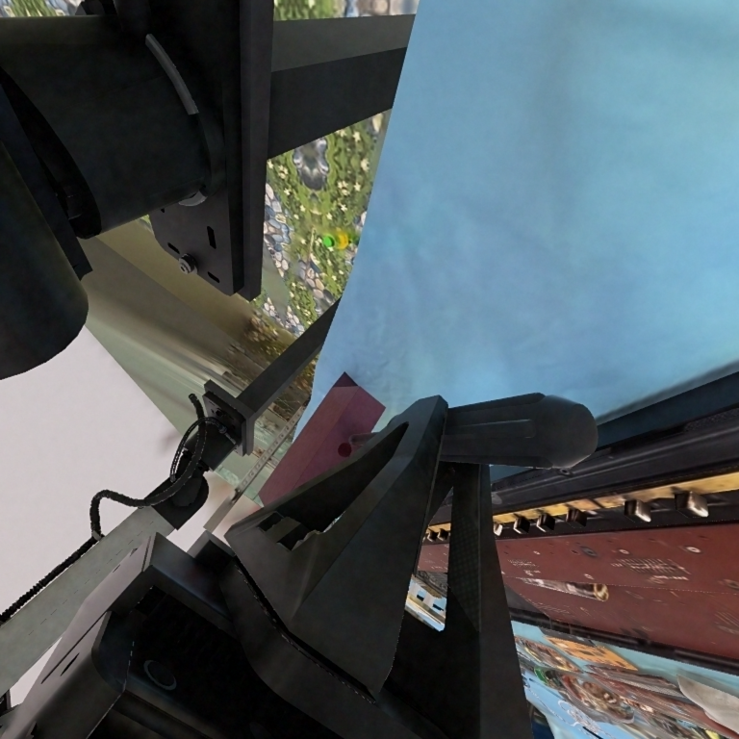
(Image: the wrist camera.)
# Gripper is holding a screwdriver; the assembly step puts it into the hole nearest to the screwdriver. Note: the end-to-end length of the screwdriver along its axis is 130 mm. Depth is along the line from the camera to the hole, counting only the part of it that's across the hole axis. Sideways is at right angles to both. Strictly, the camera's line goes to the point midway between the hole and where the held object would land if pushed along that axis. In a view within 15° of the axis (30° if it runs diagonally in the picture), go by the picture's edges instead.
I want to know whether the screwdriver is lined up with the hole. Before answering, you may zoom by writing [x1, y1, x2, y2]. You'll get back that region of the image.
[310, 380, 410, 480]
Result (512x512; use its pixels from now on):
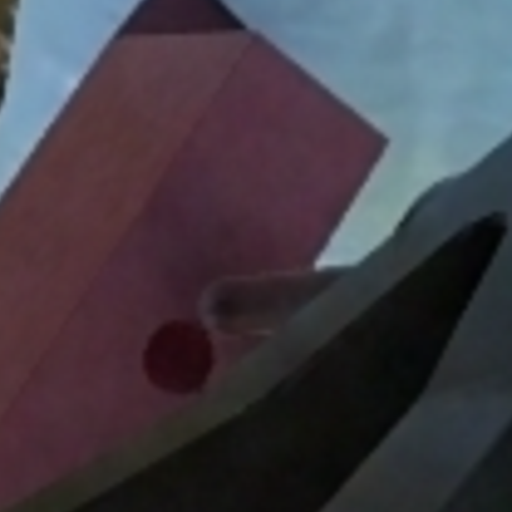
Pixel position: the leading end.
(218, 307)
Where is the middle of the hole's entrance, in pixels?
(179, 358)
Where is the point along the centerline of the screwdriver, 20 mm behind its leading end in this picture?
(301, 303)
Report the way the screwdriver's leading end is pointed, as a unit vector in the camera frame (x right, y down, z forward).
[-0.47, 0.21, 0.85]
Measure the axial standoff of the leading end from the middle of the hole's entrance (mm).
1.7 mm
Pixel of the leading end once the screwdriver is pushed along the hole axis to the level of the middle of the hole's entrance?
(212, 305)
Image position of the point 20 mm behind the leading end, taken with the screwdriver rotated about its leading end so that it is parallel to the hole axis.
(298, 332)
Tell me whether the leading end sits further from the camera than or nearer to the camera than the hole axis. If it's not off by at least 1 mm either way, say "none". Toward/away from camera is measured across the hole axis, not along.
Further
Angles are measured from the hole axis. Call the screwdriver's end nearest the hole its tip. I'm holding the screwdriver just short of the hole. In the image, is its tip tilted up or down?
Down
